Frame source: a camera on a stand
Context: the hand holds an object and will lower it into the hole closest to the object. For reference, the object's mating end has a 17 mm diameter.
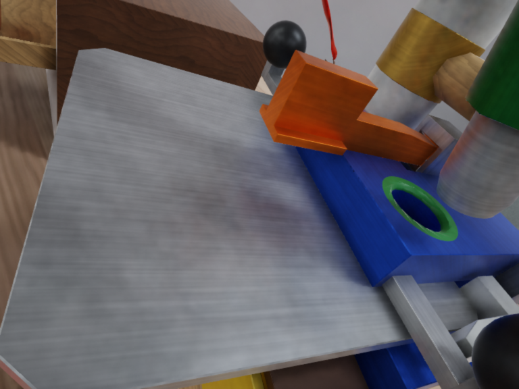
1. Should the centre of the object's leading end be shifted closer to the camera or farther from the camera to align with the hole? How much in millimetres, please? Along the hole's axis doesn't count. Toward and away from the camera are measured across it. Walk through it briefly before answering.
Lower end at [464, 200], hole at [419, 206]
Gap along the axis ≈ 12.6 mm
Pushed straight in, it lands at [429, 230]
Its miss has a component of 11.6 px closer to the camera
Scale that way ≈ 1.38 px/mm
Offset = 11.6 / 1.38 = 8.4 mm
Answer: farther, 8.4 mm
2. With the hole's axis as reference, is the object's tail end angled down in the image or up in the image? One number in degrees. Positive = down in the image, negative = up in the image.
-13
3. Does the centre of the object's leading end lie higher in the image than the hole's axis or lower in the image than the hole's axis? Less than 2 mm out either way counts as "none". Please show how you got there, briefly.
Lower end at [464, 200], hole at [419, 206]
Gap along the axis ≈ 12.6 mm
Pushed straight in, it lands at [429, 230]
Its miss has a component of 25.0 px down in the image
Scale that way ≈ 3.64 px/mm
Offset = 25.0 / 3.64 = 6.9 mm
Answer: lower
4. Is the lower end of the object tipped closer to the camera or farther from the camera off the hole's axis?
farther
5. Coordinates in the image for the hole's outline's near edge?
[408, 214]
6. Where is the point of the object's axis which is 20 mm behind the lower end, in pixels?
[513, 131]
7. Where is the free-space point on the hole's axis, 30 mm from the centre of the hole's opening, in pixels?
[503, 127]
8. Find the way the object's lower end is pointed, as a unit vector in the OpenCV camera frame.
[-0.13, 0.78, 0.61]
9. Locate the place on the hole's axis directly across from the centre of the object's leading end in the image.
[450, 177]
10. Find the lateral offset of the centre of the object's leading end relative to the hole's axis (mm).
10.8 mm
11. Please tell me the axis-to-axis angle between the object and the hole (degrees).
16°
